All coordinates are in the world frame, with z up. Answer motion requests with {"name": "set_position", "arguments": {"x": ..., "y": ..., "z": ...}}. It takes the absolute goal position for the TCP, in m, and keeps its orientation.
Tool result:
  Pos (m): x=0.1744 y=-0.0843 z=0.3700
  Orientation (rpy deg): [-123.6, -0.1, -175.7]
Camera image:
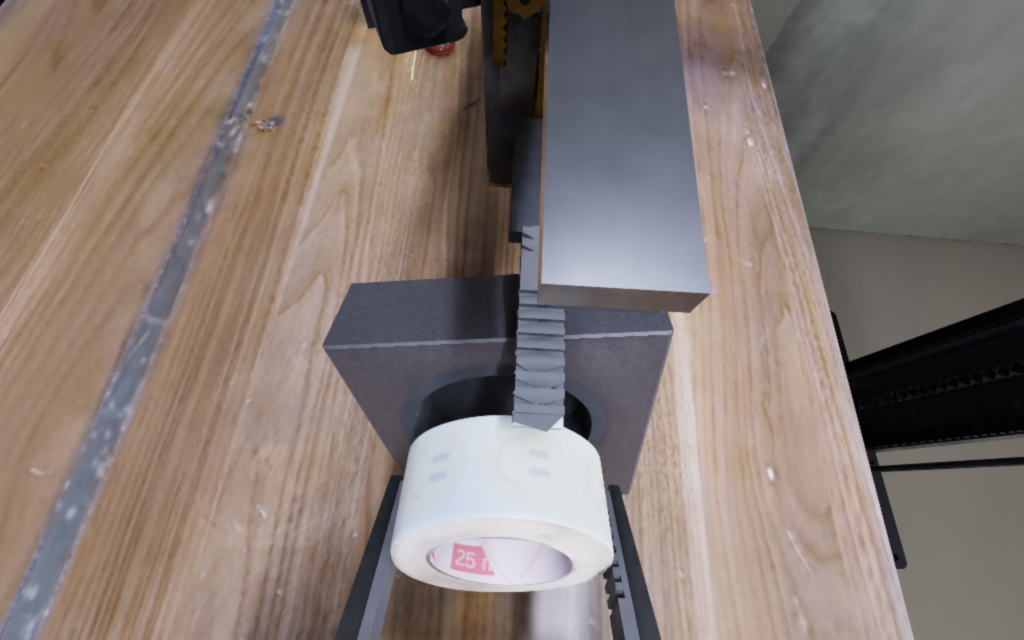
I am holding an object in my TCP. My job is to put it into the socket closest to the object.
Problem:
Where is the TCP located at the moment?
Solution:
x=0.1744 y=-0.0843 z=0.3700
